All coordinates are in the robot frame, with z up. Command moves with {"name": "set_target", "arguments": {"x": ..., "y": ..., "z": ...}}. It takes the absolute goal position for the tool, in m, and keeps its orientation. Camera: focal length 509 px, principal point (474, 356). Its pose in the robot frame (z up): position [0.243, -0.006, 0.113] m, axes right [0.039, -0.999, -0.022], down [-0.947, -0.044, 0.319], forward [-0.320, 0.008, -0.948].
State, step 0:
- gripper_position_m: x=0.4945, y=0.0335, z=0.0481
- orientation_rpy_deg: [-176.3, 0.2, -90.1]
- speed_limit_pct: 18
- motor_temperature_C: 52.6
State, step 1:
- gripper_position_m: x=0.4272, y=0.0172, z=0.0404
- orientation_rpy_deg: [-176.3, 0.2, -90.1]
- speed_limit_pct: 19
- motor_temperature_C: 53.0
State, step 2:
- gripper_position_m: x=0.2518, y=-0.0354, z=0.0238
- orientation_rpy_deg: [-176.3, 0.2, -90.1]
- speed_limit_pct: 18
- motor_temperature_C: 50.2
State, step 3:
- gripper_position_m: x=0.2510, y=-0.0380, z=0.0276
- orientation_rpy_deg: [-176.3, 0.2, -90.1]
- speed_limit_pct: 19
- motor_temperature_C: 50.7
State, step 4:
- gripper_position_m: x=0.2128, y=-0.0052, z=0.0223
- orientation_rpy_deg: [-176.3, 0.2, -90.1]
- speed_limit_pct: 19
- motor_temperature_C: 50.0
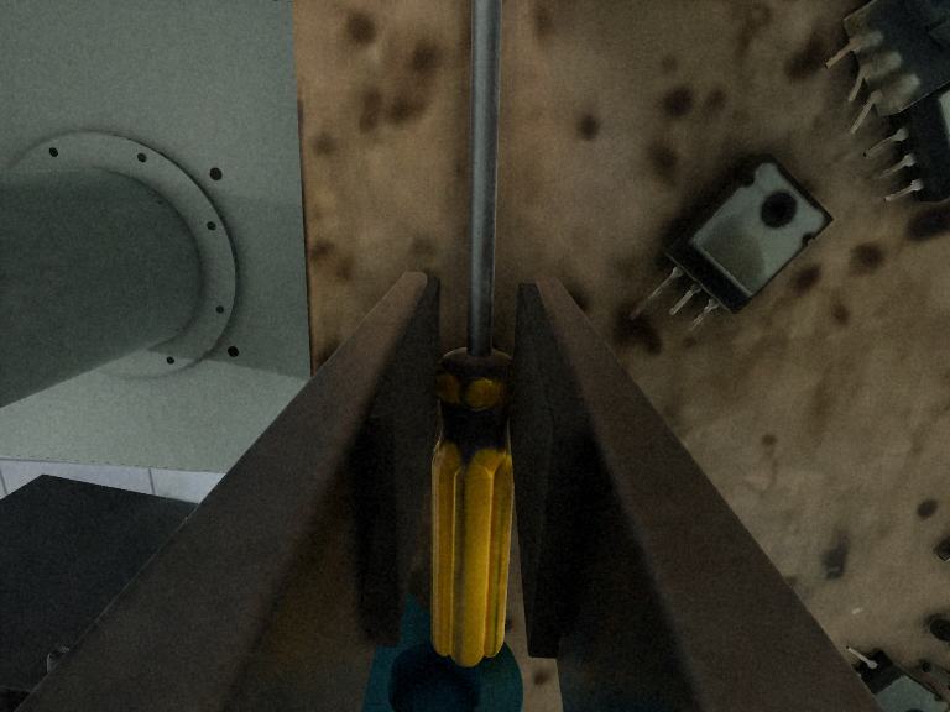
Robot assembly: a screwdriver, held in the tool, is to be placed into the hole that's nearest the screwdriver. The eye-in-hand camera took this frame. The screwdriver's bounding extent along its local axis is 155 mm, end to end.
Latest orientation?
[-176.3, 0.2, -90.1]
